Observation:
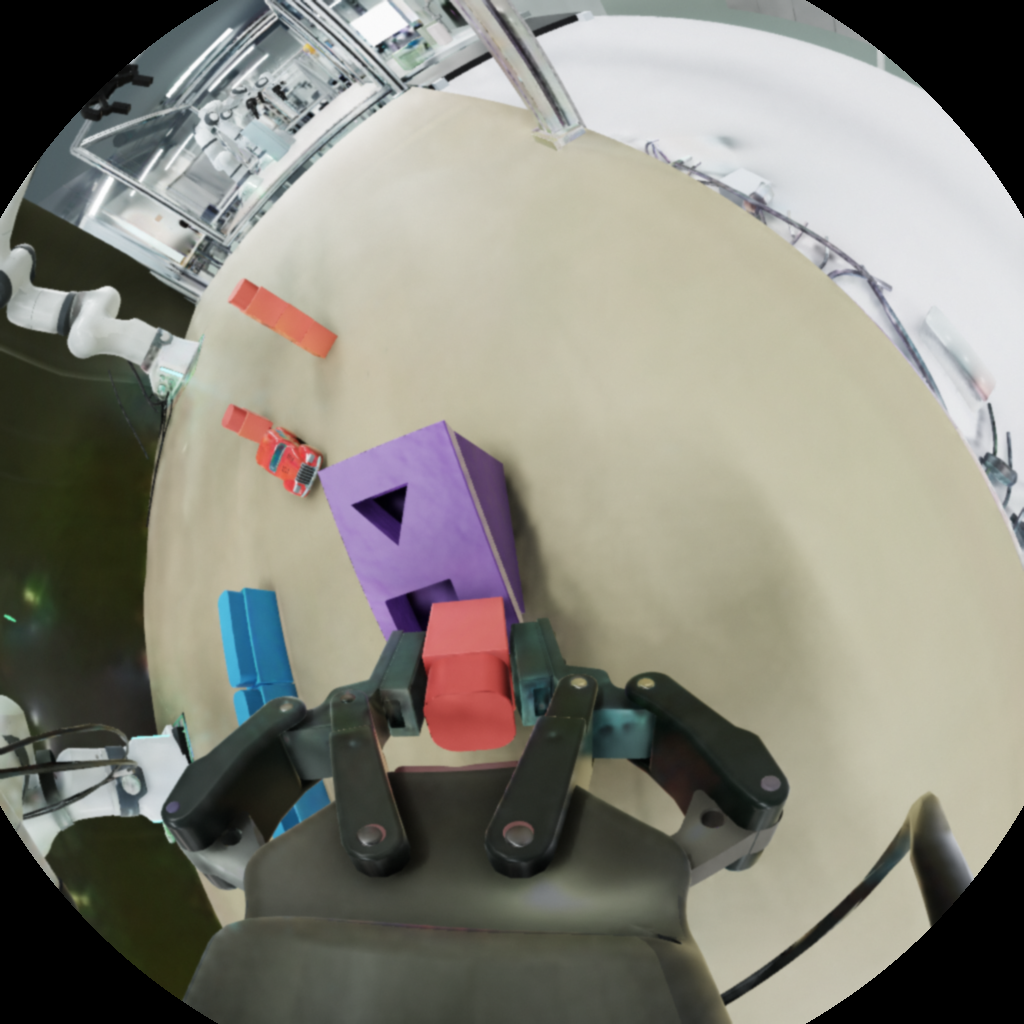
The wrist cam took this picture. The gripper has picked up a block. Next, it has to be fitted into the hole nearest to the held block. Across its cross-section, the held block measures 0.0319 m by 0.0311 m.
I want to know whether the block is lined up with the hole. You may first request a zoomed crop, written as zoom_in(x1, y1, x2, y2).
zoom_in(350, 520, 670, 840)
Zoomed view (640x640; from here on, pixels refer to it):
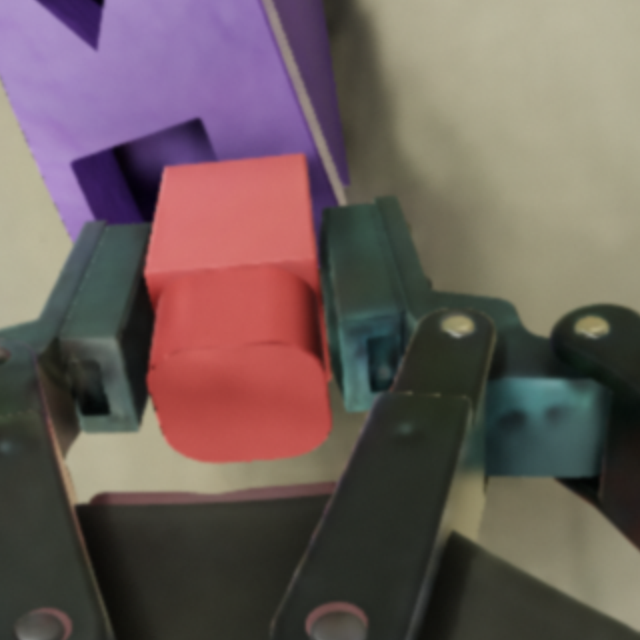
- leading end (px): (243, 220)
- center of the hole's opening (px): (161, 205)
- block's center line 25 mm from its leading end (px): (242, 288)
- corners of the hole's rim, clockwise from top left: (68, 161), (200, 116), (254, 246), (126, 286)
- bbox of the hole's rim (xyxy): [68, 116, 254, 286]
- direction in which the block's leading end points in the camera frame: [-0.08, -0.29, 0.95]
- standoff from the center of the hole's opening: 0.0034 m
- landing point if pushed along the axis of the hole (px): (244, 214)
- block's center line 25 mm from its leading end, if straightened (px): (239, 268)
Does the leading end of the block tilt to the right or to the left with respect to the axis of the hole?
left
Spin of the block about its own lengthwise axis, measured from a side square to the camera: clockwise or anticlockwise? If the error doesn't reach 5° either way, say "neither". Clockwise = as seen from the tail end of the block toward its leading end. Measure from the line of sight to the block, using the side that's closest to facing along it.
anticlockwise
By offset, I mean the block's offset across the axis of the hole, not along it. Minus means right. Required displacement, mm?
19.0 mm
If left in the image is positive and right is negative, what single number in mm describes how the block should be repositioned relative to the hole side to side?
+19.0 mm
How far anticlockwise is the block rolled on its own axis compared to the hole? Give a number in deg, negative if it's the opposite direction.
-14
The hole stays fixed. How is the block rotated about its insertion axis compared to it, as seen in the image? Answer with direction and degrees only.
clockwise 14 degrees
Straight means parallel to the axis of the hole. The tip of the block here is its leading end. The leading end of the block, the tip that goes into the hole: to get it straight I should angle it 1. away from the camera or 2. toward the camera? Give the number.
1
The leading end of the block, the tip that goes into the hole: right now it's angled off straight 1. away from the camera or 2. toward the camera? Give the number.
2
